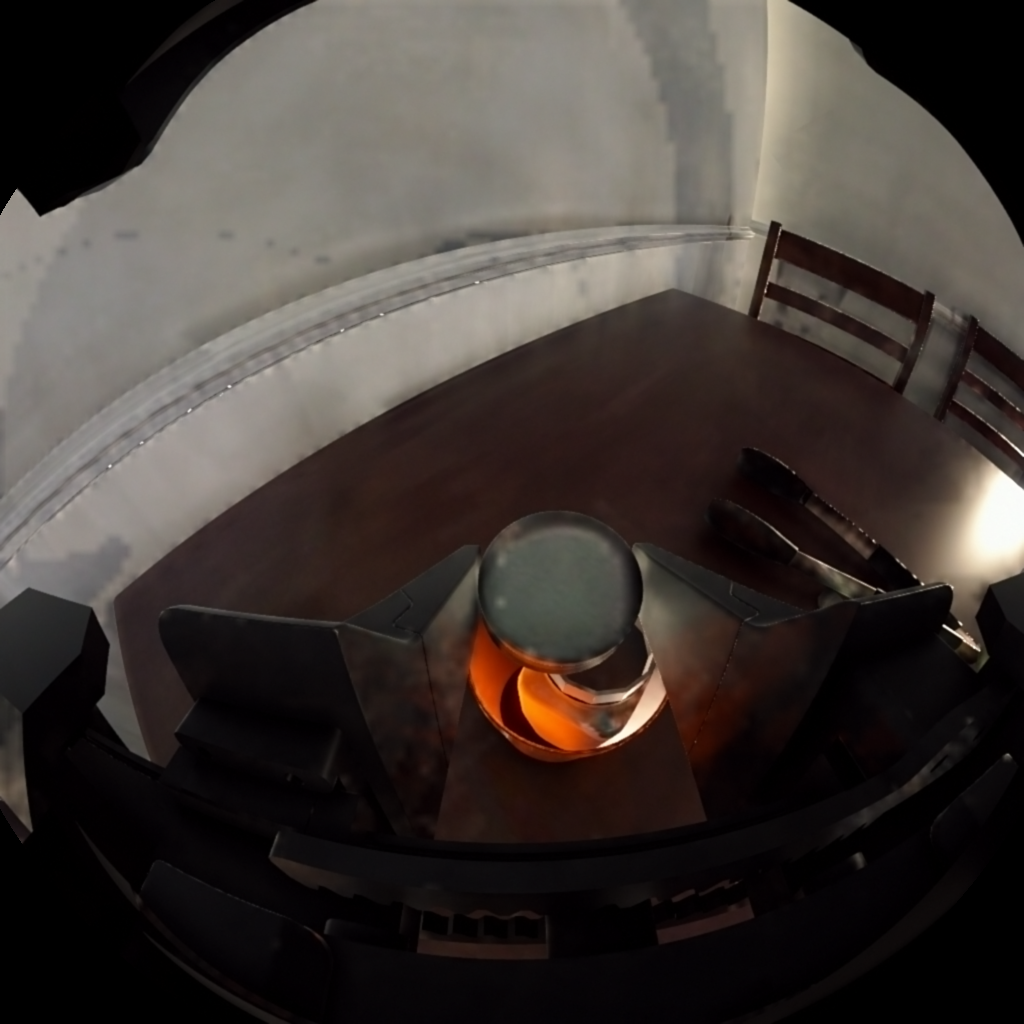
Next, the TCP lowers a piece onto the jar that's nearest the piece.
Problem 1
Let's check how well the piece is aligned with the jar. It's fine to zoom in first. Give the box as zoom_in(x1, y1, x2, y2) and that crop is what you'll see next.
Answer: zoom_in(370, 490, 690, 810)
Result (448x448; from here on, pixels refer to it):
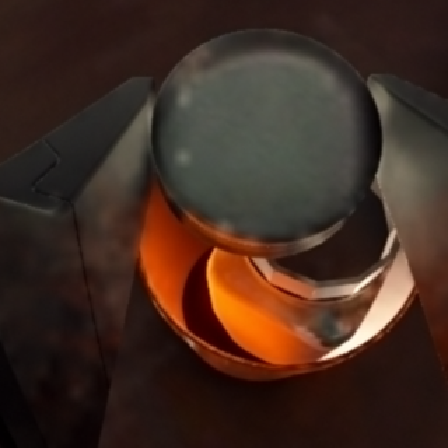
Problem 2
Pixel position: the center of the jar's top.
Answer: [326, 209]
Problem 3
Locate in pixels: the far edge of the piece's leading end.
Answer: [289, 64]
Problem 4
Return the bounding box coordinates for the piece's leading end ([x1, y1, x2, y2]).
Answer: [153, 59, 367, 259]
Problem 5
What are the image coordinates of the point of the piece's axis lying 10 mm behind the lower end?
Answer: [267, 131]
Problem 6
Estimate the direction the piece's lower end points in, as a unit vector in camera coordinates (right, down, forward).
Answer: [0.00, 0.56, 0.83]
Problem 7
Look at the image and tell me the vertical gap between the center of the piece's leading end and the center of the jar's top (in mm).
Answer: 16.1
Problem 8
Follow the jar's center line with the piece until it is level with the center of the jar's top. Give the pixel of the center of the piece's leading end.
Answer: [256, 189]
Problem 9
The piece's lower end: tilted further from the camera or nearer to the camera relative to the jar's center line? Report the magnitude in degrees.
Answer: 8° further
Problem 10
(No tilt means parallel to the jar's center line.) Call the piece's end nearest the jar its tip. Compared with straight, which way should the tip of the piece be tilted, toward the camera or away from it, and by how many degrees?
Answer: Toward the camera, 8°
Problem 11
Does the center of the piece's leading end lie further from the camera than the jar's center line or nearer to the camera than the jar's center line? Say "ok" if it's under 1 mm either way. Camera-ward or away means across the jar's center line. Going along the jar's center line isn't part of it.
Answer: ok
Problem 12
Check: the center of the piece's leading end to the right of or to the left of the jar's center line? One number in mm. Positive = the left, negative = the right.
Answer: 15.8
